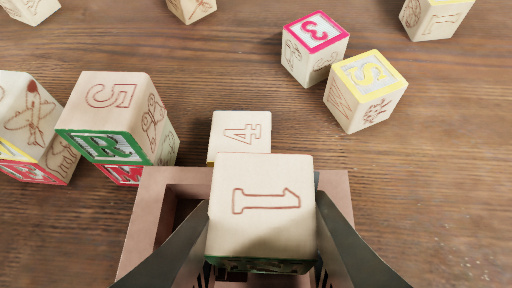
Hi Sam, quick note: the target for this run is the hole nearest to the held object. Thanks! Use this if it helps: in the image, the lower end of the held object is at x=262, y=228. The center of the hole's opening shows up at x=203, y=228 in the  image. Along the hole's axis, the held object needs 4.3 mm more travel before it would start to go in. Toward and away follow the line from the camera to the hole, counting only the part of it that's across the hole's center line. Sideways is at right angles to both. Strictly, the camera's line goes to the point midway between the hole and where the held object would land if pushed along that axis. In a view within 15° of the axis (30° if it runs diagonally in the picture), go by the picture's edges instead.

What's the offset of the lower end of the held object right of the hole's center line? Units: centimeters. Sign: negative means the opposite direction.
2.00
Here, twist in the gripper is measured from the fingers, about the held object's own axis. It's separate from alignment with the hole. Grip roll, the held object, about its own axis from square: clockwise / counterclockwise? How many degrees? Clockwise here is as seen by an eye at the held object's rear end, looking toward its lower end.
clockwise, 3 deg
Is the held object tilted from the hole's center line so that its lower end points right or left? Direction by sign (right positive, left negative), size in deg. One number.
0
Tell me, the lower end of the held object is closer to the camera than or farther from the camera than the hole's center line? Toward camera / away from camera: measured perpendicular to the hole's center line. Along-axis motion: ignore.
closer
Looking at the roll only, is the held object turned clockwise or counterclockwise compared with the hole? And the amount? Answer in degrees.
clockwise, 1 deg
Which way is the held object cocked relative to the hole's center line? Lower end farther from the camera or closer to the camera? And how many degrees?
0 deg
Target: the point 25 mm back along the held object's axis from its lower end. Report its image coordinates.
x=262, y=205
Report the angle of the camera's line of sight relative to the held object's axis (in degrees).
14 deg
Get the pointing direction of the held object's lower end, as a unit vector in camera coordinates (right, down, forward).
[0.03, 0.50, 0.87]
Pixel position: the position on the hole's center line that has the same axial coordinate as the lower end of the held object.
x=200, y=225
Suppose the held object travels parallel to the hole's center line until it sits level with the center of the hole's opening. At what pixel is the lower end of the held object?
x=262, y=230
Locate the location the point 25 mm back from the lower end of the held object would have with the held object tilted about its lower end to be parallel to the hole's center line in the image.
x=261, y=205
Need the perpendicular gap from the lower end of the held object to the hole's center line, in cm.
2.25 cm
